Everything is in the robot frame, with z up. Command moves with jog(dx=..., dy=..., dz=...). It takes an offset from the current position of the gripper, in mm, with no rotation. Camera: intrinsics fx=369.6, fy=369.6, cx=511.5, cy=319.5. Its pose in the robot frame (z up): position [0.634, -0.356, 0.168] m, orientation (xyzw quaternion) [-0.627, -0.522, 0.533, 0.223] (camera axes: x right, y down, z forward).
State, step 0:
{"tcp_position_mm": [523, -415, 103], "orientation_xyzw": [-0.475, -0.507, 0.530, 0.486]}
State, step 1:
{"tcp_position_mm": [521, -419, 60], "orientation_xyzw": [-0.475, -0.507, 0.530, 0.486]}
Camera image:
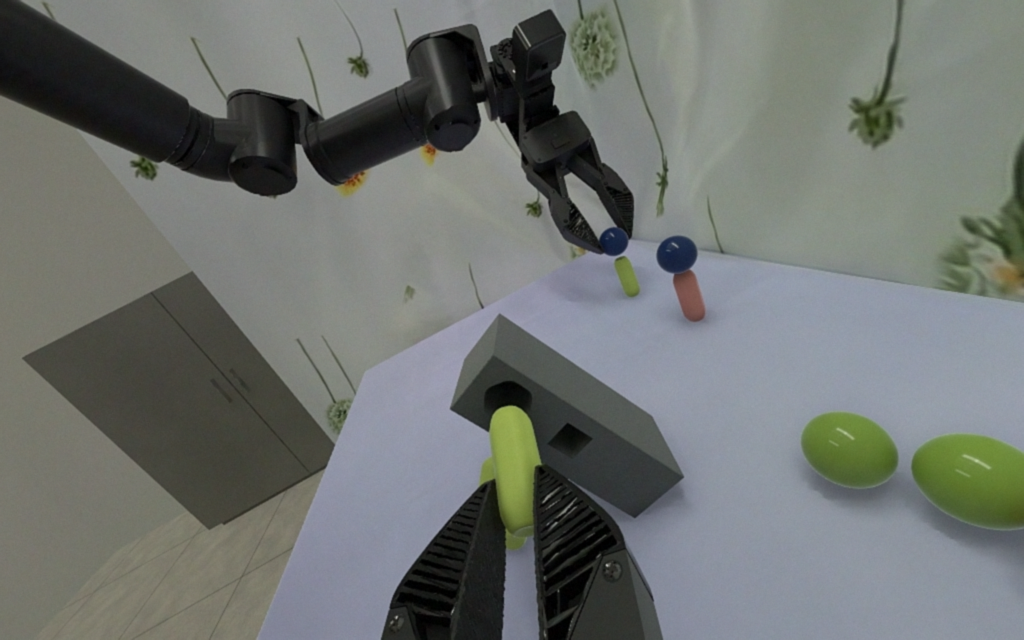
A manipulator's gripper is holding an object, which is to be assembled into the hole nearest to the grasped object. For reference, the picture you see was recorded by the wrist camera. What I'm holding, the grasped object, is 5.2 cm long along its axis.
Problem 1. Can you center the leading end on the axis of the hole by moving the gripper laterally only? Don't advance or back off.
jog(dx=0, dy=0, dz=0)
